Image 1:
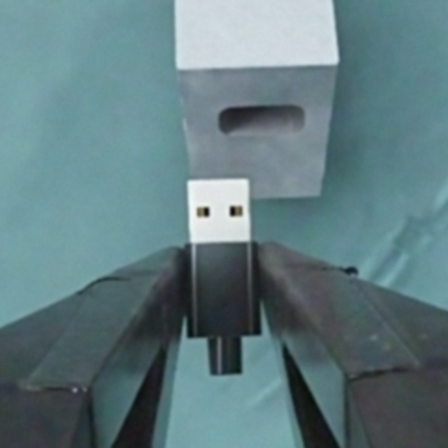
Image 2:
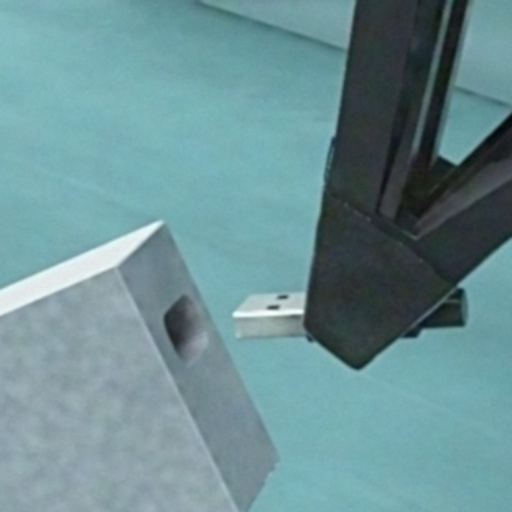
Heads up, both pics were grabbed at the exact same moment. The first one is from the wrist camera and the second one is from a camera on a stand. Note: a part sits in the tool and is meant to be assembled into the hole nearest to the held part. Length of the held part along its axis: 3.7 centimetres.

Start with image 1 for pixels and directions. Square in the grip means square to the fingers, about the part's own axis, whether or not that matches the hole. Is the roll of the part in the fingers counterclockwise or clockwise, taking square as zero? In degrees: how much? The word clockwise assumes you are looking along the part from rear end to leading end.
1° clockwise
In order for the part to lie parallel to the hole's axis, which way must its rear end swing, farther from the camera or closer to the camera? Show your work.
If it were straight, the part would be seen about 59° from end-on
It's seen about 78° from end-on
Its rear end leans 78 - 59 = 19° farther from the camera, so its leading end points closer to the camera
So: Closer
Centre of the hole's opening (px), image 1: (261, 121)
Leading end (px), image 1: (218, 182)
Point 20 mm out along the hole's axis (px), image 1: (267, 208)
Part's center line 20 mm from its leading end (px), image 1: (222, 286)
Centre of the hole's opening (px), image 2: (186, 330)
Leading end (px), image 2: (244, 316)
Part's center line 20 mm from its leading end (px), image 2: (362, 311)
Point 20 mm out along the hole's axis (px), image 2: (288, 288)
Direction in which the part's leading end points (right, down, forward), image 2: [-0.97, 0.02, 0.24]
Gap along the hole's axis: 13.9 mm
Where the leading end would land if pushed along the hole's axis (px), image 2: (172, 346)
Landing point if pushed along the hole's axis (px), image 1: (216, 122)
